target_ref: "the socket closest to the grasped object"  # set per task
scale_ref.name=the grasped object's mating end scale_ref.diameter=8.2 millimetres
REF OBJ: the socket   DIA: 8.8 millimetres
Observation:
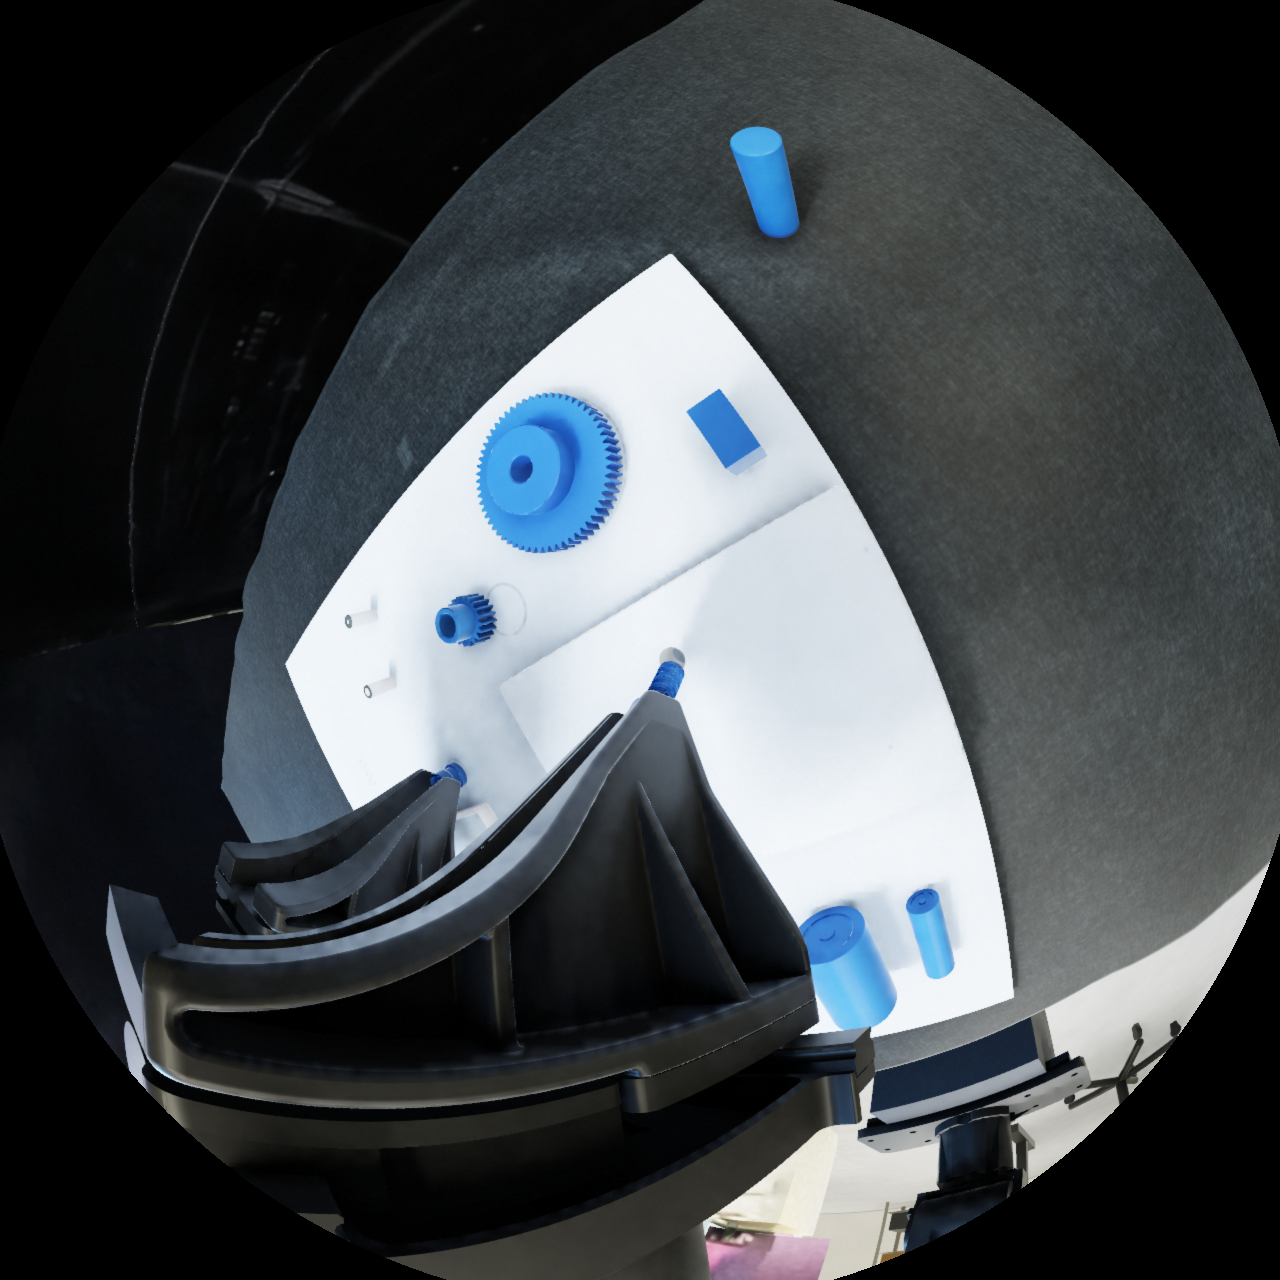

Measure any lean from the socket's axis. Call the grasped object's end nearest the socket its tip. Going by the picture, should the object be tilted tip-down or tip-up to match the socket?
tip-down
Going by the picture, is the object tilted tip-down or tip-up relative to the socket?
tip-up
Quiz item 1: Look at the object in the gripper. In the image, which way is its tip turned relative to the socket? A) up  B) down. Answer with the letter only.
A
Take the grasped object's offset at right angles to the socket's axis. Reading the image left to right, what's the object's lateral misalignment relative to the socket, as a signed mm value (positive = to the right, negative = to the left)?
+3.3 mm
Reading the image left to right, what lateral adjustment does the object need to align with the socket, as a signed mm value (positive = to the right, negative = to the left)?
-3.3 mm
